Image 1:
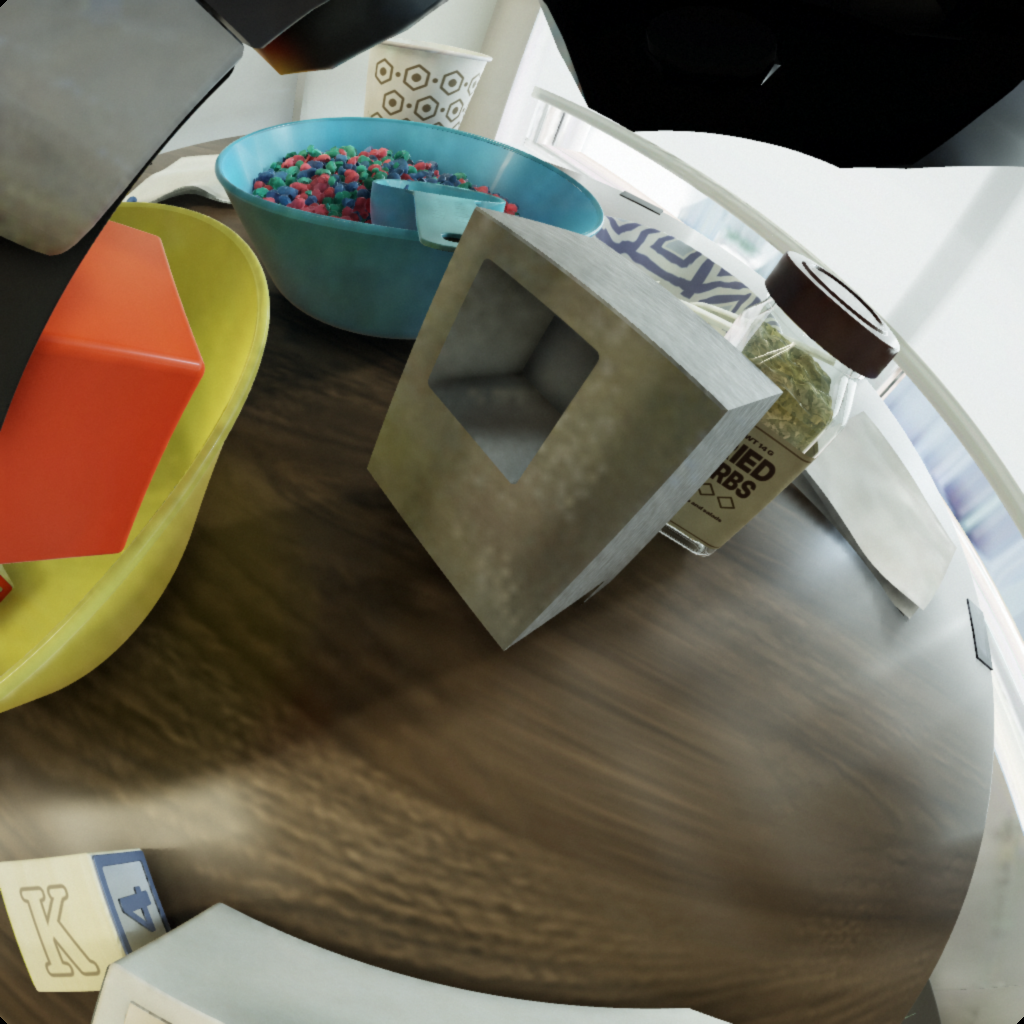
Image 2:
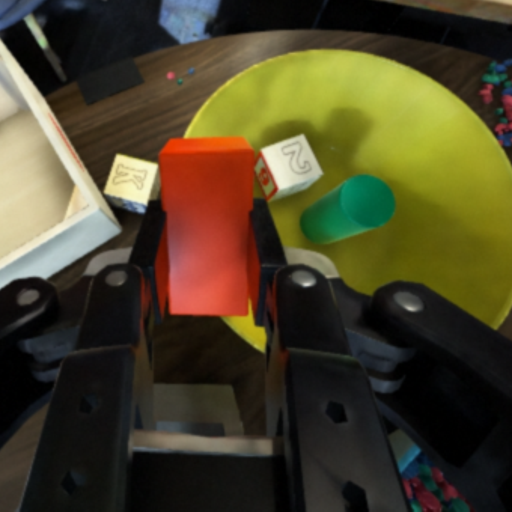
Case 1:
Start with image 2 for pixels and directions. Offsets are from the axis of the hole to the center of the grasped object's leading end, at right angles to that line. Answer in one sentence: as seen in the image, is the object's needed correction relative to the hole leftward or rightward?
Its needed correction is leftward.

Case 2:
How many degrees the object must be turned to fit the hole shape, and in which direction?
3.7° counterclockwise

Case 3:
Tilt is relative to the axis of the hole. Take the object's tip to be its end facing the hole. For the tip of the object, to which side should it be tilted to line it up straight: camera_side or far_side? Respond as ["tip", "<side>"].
["tip", "camera_side"]

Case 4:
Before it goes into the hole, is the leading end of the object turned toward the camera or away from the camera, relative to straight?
away

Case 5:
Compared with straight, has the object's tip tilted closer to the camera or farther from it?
Farther from the camera.
